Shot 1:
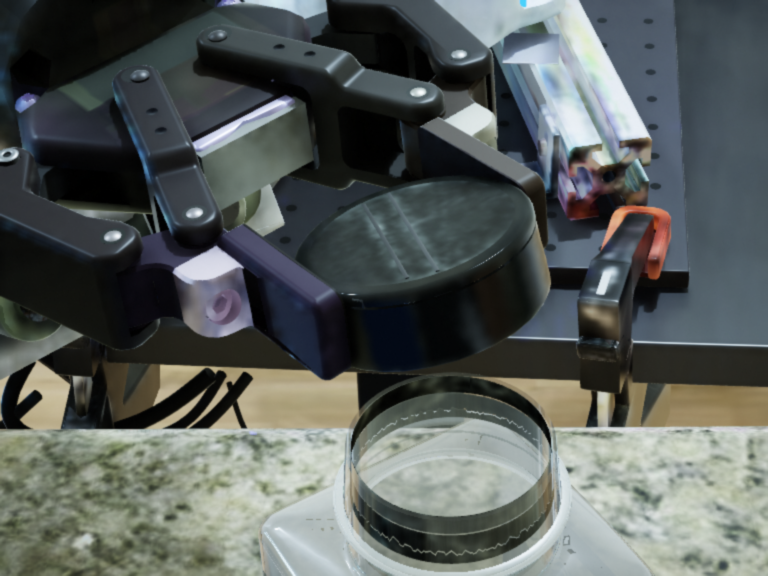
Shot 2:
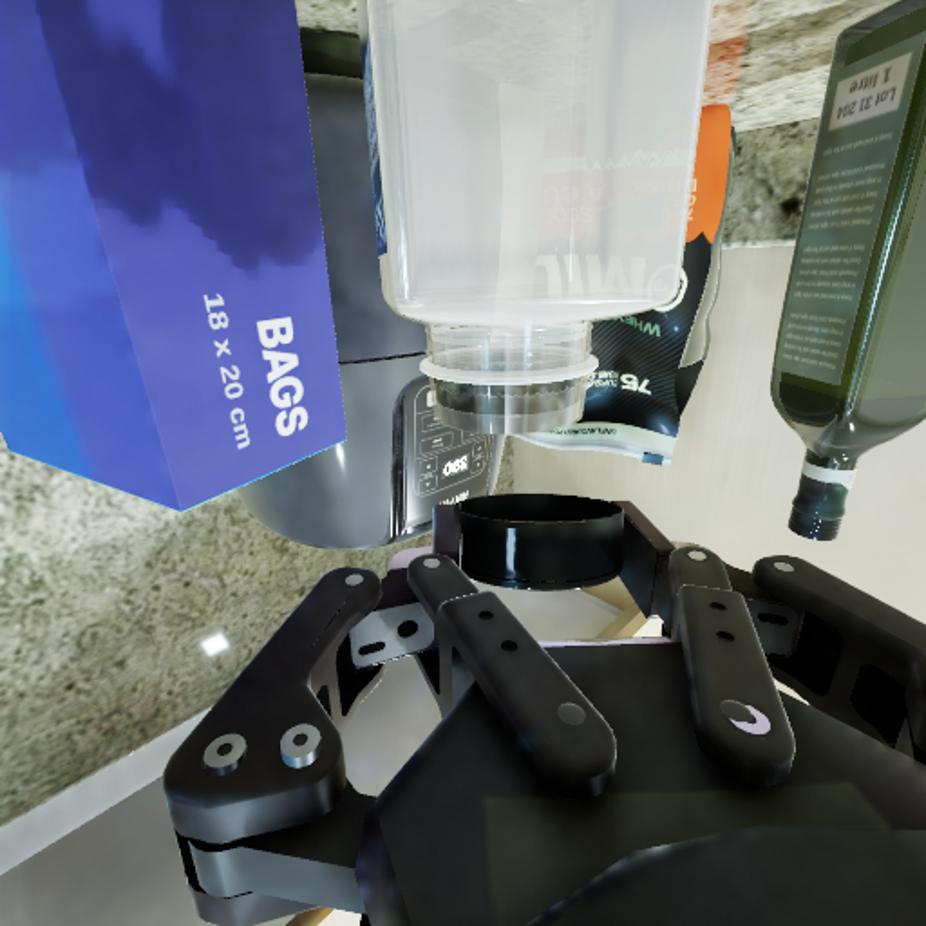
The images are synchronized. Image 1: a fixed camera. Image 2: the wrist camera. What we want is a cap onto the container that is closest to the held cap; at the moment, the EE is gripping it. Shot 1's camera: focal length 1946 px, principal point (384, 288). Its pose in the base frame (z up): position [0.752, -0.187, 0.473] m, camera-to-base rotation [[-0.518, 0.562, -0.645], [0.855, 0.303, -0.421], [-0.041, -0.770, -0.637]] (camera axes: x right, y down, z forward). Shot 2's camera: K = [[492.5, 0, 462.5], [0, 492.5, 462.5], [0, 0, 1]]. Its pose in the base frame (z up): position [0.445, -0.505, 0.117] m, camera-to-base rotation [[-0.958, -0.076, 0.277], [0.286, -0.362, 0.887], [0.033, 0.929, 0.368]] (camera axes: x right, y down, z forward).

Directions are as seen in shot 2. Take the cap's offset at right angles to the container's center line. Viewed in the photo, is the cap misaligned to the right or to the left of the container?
Right
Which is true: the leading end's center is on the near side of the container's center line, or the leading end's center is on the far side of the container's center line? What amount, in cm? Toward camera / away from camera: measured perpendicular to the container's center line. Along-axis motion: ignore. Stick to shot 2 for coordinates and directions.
1.26 cm to the near side
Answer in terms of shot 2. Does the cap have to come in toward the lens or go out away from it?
out
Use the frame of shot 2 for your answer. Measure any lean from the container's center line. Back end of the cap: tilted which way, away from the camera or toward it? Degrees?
Toward the camera, 17°
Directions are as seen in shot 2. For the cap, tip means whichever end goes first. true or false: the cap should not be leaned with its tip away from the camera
true
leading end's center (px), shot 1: (432, 306)
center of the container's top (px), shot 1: (450, 443)
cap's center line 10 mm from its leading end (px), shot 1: (421, 268)
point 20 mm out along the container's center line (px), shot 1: (448, 378)
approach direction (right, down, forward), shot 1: [0.04, 0.77, 0.64]
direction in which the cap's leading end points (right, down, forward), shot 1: [0.25, 0.86, 0.46]
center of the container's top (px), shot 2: (507, 411)
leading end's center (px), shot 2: (535, 505)
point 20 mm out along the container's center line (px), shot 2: (507, 467)
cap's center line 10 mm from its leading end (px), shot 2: (535, 535)
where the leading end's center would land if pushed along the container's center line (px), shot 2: (537, 423)
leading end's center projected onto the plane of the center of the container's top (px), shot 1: (435, 397)
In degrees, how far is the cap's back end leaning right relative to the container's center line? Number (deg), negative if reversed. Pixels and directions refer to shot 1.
-12
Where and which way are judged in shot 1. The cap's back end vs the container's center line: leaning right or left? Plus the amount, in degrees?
12 degrees left
